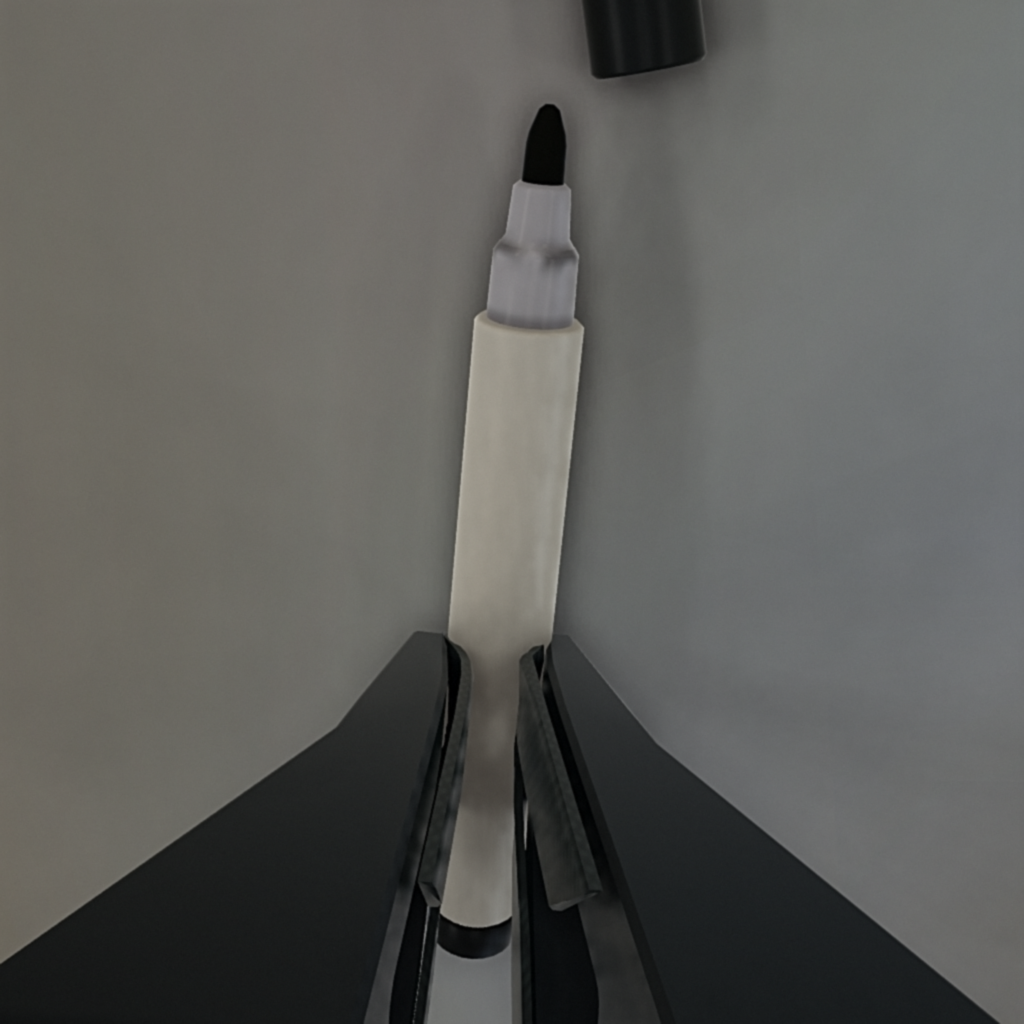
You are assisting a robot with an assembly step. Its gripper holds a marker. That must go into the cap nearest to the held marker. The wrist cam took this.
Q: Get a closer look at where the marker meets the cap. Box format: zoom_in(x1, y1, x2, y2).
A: zoom_in(290, 0, 770, 480)
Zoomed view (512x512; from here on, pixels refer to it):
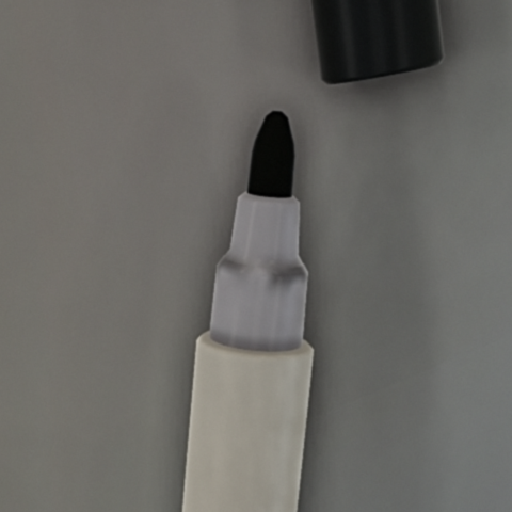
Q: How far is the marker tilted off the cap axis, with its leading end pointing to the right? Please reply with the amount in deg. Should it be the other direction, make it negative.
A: +15
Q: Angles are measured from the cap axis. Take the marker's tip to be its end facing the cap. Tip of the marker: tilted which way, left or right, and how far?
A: 15° to the right
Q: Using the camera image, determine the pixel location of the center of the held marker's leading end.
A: (277, 110)
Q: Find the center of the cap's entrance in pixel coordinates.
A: (382, 73)
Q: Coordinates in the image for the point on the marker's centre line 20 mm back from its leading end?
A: (255, 339)
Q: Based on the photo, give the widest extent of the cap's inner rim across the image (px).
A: 104
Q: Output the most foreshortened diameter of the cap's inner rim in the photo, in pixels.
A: 4
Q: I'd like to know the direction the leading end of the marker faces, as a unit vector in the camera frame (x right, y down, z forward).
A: [0.09, -0.92, -0.38]
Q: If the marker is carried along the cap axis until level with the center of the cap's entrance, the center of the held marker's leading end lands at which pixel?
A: (274, 94)
